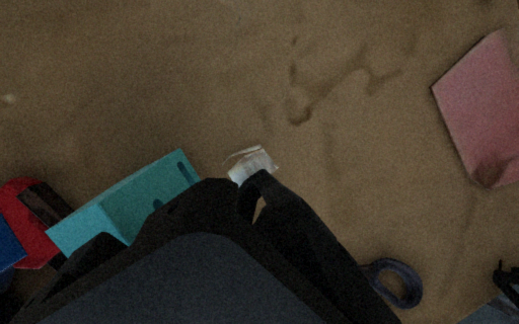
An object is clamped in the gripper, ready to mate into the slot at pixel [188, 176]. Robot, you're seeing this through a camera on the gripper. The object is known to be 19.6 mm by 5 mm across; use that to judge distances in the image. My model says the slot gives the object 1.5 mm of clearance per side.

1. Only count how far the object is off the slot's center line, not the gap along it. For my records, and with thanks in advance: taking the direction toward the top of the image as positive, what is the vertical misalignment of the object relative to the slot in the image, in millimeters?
-15 mm
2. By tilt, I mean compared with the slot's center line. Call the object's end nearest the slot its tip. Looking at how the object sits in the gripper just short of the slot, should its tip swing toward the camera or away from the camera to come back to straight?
Its tip should swing 14° away from the camera.
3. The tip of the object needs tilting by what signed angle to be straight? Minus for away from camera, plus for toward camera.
-14°
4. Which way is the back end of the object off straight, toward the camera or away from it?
Away from the camera, by 14°.
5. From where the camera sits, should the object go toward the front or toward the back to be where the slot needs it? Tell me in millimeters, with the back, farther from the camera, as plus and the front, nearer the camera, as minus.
+9 mm
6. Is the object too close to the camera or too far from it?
Too close
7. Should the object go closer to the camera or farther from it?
Farther
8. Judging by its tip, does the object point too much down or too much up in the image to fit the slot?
down
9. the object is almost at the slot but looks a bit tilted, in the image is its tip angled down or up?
its tip is angled down.
